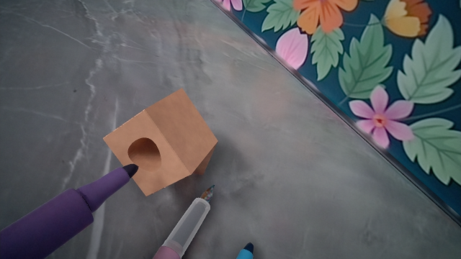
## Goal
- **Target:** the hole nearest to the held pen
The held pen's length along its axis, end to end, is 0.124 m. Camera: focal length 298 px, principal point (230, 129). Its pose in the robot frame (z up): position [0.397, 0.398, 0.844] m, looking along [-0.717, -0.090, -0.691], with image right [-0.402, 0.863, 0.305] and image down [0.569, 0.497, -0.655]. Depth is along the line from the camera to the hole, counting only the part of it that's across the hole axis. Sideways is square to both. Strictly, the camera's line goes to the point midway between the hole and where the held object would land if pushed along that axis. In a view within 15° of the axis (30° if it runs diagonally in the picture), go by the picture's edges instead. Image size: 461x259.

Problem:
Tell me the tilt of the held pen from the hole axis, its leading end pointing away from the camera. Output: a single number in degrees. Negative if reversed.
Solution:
-21
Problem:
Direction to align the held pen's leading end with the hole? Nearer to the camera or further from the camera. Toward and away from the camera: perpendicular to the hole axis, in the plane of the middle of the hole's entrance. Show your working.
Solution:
Leading end at (138, 165), hole at (145, 155)
Gap along the axis ≈ 11.3 mm
Pushed straight in, it lands at (152, 153)
Its miss has a component of 6.3 px nearer to the camera
Scale that way ≈ 1.67 px/mm
Offset = 6.3 / 1.67 = 3.8 mm
=> Further
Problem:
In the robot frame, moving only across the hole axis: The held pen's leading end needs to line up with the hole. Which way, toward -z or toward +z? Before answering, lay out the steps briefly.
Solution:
Move toward the bottom of the picture ≈ -1.5 mm, along [0.10, 0.92, -0.38]
Move further from the camera ≈ 3.8 mm, along [0.26, -0.39, -0.88]
z: -1.5 × -0.38 + 3.8 × -0.88 = -2.8 mm
=> -z
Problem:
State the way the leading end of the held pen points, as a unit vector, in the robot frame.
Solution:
[-0.98, 0.22, 0.01]
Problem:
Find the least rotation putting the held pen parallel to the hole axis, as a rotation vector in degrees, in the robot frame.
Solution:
[-4, -17, 13]
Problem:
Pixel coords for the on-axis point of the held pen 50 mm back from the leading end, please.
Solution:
(10, 252)
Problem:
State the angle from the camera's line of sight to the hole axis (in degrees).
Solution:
43 degrees
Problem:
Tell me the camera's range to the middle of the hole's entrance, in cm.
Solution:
14.3 cm
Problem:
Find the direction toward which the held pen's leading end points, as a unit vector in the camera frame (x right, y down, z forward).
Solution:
[0.58, -0.46, 0.67]
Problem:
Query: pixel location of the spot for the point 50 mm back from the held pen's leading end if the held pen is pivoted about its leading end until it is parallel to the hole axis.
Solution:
(35, 252)
